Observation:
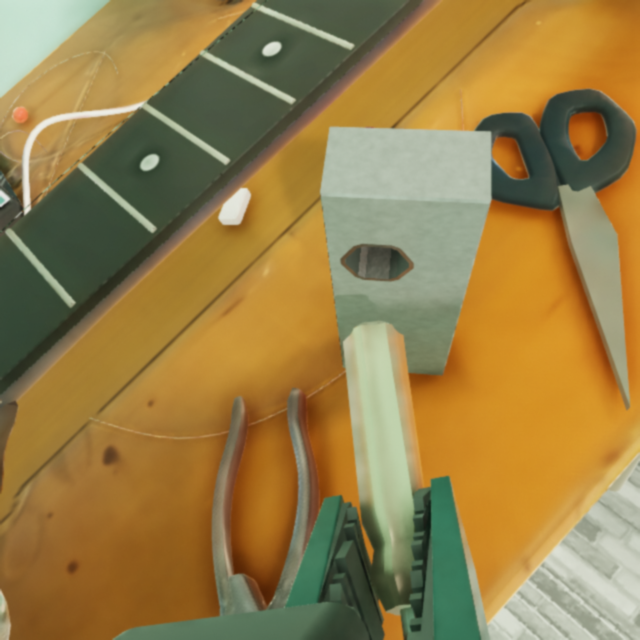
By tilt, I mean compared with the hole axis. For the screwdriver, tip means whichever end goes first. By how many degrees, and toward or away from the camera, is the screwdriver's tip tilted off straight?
11.8 degrees, away from the camera.
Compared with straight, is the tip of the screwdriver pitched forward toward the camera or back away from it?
The tip is pitched back away from the camera.
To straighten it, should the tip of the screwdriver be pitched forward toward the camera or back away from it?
The tip should be pitched forward toward the camera.
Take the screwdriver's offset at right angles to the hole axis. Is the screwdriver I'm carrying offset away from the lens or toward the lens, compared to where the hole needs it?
It's offset away from the lens.
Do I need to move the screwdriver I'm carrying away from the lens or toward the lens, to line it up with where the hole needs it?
I need to move it toward the lens.
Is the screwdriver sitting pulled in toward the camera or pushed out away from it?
Pushed out away from the camera, 1.7 mm.
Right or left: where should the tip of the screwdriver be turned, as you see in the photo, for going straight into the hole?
right
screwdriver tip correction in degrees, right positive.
10.3
